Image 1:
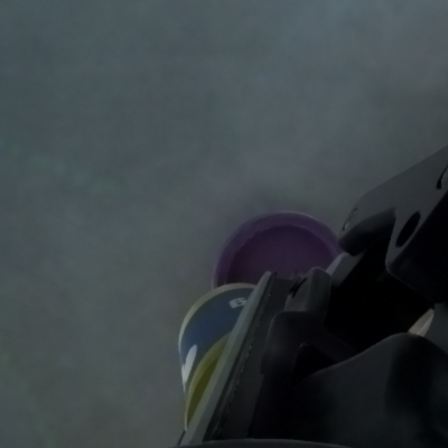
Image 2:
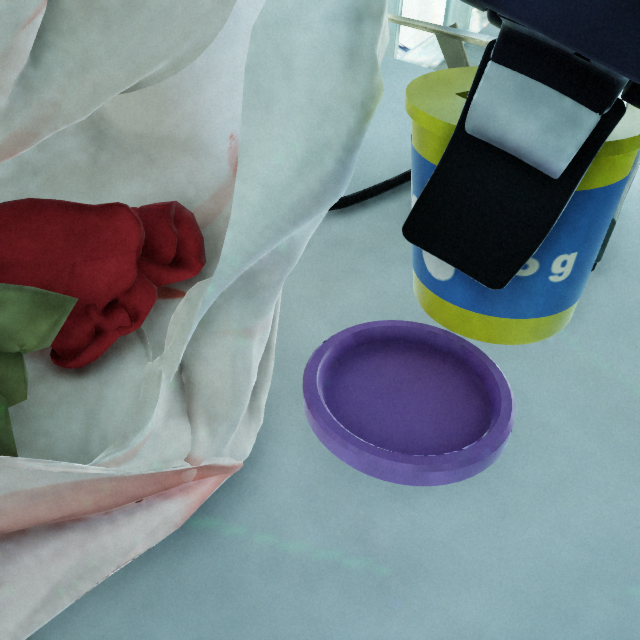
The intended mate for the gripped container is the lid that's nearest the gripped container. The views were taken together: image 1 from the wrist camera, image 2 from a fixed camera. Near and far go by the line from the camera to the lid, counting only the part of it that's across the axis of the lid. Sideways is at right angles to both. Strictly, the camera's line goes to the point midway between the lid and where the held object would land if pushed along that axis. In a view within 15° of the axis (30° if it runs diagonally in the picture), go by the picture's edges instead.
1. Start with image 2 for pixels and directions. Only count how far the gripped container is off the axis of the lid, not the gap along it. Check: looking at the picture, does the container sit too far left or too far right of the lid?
Too far right

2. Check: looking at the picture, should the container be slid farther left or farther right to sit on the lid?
Farther left

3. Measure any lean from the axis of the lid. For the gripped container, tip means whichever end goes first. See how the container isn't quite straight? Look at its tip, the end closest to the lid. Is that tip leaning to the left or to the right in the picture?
Right

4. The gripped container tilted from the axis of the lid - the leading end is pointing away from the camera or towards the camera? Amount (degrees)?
0°

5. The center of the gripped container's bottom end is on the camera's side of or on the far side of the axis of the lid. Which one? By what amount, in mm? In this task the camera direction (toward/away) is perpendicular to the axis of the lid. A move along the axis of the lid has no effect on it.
19 mm to the far side

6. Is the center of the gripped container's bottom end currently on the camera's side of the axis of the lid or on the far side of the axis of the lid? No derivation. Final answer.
Far side

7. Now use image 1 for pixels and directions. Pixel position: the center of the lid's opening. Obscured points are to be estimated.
[285, 285]

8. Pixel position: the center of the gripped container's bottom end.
[235, 338]

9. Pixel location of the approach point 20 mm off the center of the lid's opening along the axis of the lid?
[301, 305]

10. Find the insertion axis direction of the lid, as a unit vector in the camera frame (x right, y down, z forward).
[-0.15, -0.12, 0.98]

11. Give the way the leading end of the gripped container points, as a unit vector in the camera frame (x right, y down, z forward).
[-0.17, -0.13, 0.98]

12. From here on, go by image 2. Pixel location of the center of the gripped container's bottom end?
[490, 297]

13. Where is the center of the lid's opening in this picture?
[408, 382]

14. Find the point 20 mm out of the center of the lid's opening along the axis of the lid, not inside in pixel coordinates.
[420, 315]

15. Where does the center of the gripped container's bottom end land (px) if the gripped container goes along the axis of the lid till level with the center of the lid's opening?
[476, 349]

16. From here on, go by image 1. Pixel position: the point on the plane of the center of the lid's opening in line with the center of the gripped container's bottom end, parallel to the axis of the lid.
[227, 319]
